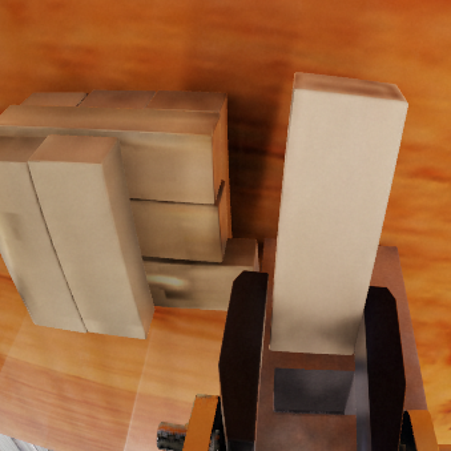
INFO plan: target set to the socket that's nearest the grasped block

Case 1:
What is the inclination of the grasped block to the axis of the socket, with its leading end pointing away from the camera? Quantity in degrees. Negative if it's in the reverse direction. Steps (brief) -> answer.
Leading end at [310, 336]
50 mm back along its center line: [333, 186]
If it were straight, that would be at [328, 202]
The difference has a component of 17.6 px farther from the camera
At about 2.55 px/mm, that's 17.6 / 2.55 = 6.9 mm
Its rear end leans asin(6.9 / 50) = 8° that way, so its leading end points closer to the camera
=> -8

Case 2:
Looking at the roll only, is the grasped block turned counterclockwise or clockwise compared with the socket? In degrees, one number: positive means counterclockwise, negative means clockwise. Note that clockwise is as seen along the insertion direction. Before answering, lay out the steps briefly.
Across its leading end, its midline runs from [270, 333] to [351, 338]
Matched to the socket, that would run from [270, 332] to [351, 338]
So it's rolled about 1° counterclockwise
=> +1

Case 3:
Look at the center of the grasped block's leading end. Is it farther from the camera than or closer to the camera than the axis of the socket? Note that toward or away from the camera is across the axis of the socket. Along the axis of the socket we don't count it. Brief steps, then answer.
Leading end at [310, 336], socket at [315, 391]
Gap along the axis ≈ 13.6 mm
Pushed straight in, it lands at [307, 361]
Its miss has a component of 28.8 px farther from the camera
Scale that way ≈ 2.68 px/mm
Offset = 28.8 / 2.68 = 10.7 mm
=> Farther

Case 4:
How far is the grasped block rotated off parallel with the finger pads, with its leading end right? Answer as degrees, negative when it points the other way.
+1

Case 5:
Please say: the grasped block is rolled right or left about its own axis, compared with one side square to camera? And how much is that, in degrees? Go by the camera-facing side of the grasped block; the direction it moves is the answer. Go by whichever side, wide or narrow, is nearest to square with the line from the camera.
Right, 7°
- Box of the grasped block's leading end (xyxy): [269, 316, 353, 356]
